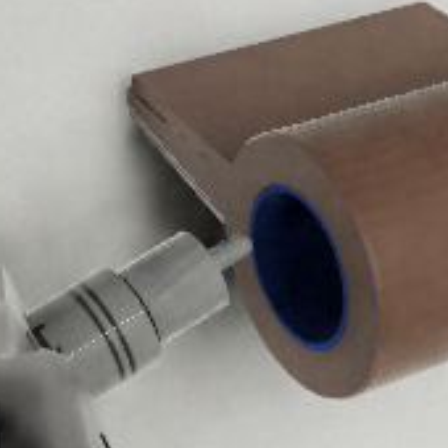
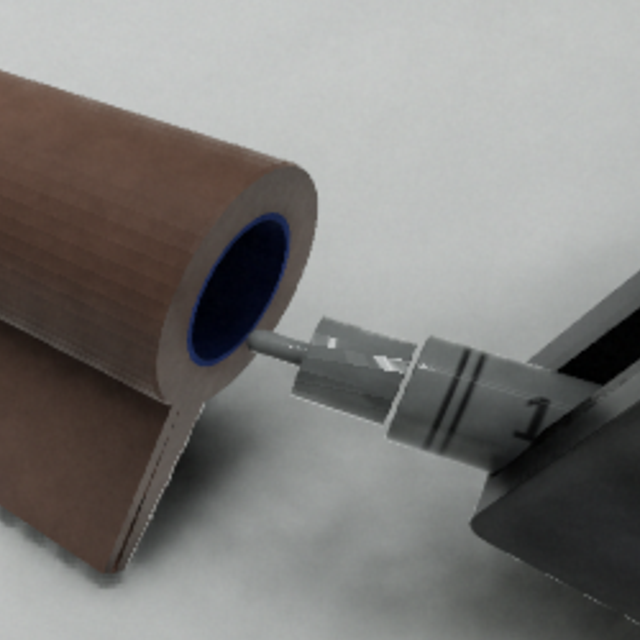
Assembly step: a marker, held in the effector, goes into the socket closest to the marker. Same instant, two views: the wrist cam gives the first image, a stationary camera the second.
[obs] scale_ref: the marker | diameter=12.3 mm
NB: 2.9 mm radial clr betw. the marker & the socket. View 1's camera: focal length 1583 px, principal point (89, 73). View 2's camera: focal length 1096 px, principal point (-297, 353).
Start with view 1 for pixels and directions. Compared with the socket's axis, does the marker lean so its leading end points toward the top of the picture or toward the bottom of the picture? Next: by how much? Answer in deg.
13.4 degrees up
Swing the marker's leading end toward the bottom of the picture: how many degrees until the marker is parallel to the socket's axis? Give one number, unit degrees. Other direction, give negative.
13.4
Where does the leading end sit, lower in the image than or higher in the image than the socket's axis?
higher
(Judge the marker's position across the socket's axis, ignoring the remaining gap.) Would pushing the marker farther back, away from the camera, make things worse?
Yes
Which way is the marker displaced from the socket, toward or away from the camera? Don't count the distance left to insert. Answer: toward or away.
away
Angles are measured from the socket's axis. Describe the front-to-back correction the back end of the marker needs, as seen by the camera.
Leaning toward the camera
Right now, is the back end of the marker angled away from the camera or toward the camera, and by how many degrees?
Away from the camera, 8.4 degrees
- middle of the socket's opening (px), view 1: (296, 267)
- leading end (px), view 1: (250, 239)
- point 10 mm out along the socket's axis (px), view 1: (222, 291)
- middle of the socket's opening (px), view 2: (239, 291)
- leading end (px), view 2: (246, 337)
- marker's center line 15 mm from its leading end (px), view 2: (389, 382)
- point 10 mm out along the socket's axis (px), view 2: (321, 325)
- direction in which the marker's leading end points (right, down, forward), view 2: [-0.79, -0.34, 0.52]
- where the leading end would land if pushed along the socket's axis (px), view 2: (216, 323)
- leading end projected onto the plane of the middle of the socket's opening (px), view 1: (279, 230)
